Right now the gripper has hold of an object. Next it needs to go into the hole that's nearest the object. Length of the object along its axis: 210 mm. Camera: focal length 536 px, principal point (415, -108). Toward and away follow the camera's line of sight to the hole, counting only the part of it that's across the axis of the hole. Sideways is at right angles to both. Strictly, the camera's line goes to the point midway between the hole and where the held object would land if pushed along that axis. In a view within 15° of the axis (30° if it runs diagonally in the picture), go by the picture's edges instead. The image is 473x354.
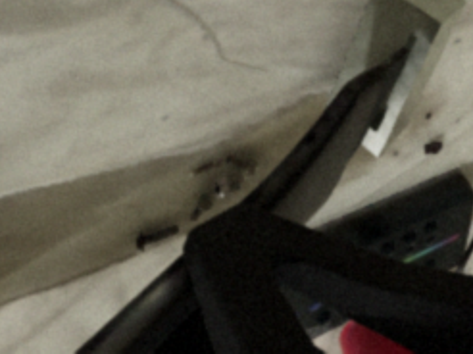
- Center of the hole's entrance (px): (392, 84)
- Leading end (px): (383, 95)
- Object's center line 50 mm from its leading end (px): (309, 167)
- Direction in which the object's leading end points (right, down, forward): [0.33, -0.02, 0.94]
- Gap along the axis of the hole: 8.0 mm
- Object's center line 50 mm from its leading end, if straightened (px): (289, 185)
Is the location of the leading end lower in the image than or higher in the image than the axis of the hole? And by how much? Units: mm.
Lower, 0.6 mm
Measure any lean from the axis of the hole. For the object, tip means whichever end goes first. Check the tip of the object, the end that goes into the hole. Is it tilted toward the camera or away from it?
Away from it
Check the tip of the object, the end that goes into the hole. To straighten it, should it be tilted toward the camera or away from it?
Toward the camera
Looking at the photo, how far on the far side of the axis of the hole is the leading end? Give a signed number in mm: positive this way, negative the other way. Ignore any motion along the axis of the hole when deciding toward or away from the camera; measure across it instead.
-0.3
